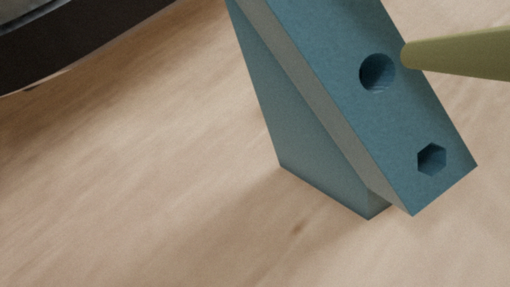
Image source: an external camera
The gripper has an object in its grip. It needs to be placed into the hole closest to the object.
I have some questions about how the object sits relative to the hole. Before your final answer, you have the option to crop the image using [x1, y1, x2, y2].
[290, 0, 510, 220]
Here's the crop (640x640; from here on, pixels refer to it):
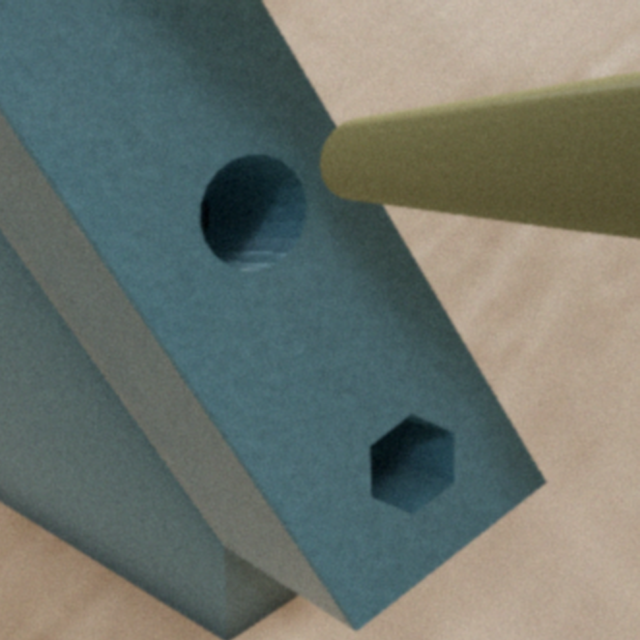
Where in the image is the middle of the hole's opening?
(253, 212)
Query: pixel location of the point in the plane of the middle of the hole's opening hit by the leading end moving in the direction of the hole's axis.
(324, 163)
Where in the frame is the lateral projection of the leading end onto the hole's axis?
(281, 211)
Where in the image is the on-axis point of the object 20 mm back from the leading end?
(493, 157)
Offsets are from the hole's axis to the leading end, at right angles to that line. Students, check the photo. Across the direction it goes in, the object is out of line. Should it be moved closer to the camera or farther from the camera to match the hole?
Closer
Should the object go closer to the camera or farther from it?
Closer
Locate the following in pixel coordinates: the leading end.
(356, 159)
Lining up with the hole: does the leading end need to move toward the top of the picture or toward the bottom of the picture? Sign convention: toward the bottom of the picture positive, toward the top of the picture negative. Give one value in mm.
+5
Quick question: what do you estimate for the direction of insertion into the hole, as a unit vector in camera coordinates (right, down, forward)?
[-0.14, -0.18, 0.97]
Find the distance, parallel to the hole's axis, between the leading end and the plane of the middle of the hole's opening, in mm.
6 mm
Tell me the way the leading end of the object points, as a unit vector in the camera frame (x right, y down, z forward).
[-0.16, -0.25, 0.96]
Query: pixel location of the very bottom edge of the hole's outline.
(255, 270)
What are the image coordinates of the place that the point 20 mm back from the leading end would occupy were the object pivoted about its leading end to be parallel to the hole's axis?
(493, 141)
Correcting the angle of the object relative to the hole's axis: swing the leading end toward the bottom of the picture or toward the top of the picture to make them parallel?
Down
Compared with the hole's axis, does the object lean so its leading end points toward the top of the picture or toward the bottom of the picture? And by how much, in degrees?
4° up
